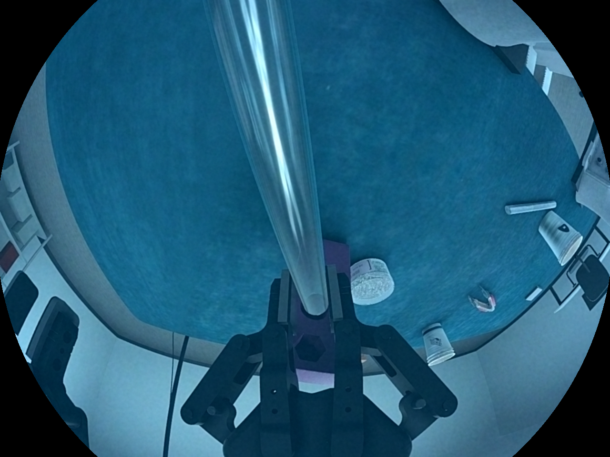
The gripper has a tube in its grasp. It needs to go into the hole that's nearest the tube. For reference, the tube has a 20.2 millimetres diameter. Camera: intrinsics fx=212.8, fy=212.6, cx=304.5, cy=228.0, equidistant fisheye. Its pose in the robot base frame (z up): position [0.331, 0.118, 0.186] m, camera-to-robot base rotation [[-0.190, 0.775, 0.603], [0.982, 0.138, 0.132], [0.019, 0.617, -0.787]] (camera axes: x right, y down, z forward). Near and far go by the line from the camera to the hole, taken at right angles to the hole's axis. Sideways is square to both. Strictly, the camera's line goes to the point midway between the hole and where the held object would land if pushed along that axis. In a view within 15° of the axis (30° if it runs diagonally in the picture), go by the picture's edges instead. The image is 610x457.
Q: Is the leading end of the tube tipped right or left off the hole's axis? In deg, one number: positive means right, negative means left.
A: 12

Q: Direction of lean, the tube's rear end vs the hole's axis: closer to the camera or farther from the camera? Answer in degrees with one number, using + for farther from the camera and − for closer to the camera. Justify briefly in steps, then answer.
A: Leading end at [316, 303]
50 mm back along its center line: [309, 276]
If it were straight, that would be at [333, 263]
The difference has a component of 17.9 px closer to the camera
At about 1.15 px/mm, that's 17.9 / 1.15 = 15.6 mm
Its rear end leans asin(15.6 / 50) = 18° that way, so its leading end points farther from the camera
Final answer: -18

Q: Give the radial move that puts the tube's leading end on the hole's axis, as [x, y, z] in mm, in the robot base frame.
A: [0.0, 0.4, -0.4]

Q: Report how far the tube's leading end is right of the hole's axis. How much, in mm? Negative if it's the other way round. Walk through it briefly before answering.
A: Leading end at [316, 303], hole at [314, 306]
Gap along the axis ≈ 5.6 mm
Pushed straight in, it lands at [314, 307]
Its miss has a component of 0.3 px left
Scale that way ≈ 1.19 px/mm
Offset = 0.3 / 1.19 = 0.3 mm
Final answer: -0.3

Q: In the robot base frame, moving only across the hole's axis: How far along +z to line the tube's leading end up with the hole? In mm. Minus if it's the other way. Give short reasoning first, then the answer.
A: Move right ≈ 0.2 mm, along [0.00, 0.92, 0.39]
Move farther from the camera ≈ 0.5 mm, along [0.00, 0.39, -0.92]
z: 0.2 × 0.39 + 0.5 × -0.92 = -0.4 mm
Final answer: -0.4

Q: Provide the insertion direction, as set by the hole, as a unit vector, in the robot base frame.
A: [1.00, 0.00, 0.00]
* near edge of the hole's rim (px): [309, 318]
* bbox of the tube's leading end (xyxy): [303, 292, 328, 315]
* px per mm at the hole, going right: 1.2
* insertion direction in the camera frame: [-0.19, 0.77, 0.60]
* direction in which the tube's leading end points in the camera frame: [0.12, 0.63, 0.76]
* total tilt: 22°
